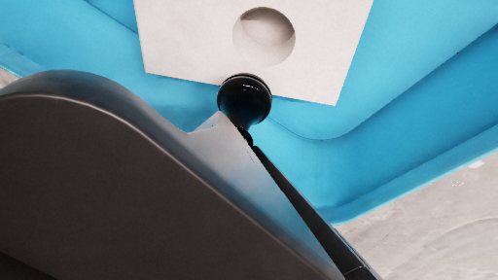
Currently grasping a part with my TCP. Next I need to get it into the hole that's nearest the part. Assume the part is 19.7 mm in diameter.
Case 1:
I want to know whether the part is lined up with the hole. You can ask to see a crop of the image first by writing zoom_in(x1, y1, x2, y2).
zoom_in(170, 0, 340, 170)
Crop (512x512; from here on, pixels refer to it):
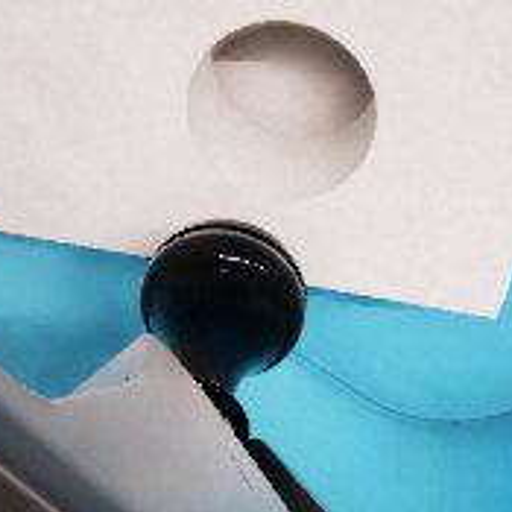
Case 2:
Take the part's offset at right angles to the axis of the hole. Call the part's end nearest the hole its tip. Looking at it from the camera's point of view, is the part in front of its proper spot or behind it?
behind
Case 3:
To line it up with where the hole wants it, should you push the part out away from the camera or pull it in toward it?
Pull in
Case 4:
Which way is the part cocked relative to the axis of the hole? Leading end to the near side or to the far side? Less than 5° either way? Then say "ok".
ok
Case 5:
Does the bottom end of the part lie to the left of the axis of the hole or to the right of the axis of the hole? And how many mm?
Left, 0.4 mm
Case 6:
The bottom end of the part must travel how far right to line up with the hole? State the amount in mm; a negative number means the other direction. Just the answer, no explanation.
0.4
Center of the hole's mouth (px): (280,116)
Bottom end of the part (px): (228,285)
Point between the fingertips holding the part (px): (190,420)
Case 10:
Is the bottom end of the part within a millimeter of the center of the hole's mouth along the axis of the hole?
No
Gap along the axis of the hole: 17.2 mm
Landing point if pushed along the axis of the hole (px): (250,208)
